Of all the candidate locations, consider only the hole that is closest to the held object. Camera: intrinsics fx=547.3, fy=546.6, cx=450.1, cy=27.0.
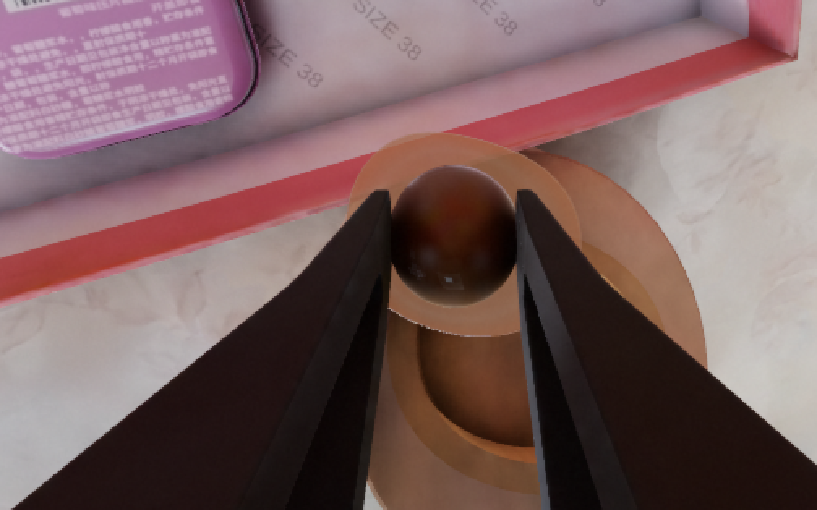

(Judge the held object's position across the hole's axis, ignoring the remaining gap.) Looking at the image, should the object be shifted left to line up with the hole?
No
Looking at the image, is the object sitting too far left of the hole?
Yes
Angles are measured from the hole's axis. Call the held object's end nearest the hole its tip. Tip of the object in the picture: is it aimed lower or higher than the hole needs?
higher
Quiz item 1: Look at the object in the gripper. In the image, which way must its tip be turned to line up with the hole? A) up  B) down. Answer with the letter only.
B
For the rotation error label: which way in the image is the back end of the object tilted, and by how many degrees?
Left, 12°
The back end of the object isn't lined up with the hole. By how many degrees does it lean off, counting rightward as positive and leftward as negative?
-12°
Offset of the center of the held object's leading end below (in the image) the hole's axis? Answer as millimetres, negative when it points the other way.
-23.3
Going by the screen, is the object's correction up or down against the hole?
The correction is down on the screen.
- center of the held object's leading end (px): [462, 225]
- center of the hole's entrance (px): [533, 341]
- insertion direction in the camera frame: [-0.19, 0.37, 0.91]
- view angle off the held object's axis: 3 degrees
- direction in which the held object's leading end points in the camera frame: [0.02, 0.29, 0.96]
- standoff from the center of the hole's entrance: 10.4 mm
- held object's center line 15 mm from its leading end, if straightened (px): [479, 222]
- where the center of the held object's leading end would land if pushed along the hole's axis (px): [453, 227]
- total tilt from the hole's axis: 13 degrees
